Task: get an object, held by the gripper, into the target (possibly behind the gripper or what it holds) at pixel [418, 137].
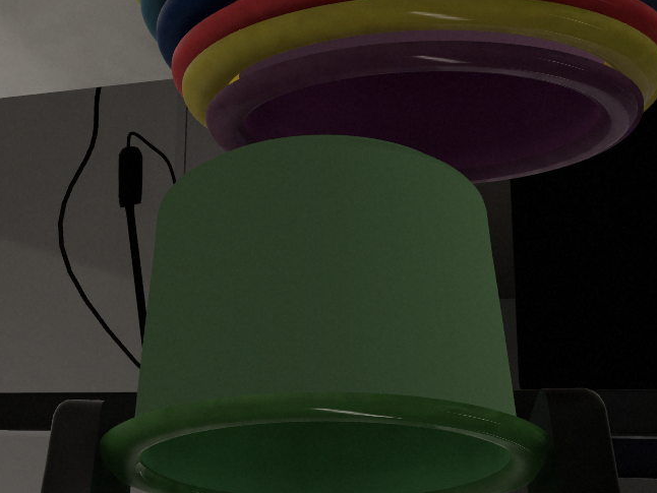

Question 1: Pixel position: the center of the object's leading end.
[320, 207]

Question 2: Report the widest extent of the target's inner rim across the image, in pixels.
363 px

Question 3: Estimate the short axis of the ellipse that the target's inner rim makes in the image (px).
106 px

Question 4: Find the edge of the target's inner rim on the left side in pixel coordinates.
[241, 140]

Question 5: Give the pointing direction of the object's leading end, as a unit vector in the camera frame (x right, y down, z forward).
[0.02, -0.89, 0.46]

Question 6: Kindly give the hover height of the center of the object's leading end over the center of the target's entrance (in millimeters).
10 mm

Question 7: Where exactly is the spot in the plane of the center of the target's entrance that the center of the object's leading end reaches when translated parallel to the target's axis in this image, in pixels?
[320, 138]

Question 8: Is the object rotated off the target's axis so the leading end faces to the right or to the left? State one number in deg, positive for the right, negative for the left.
-2

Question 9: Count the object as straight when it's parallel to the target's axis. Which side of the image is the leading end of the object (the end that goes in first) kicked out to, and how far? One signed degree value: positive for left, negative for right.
2°

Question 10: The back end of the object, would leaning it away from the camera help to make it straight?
Yes
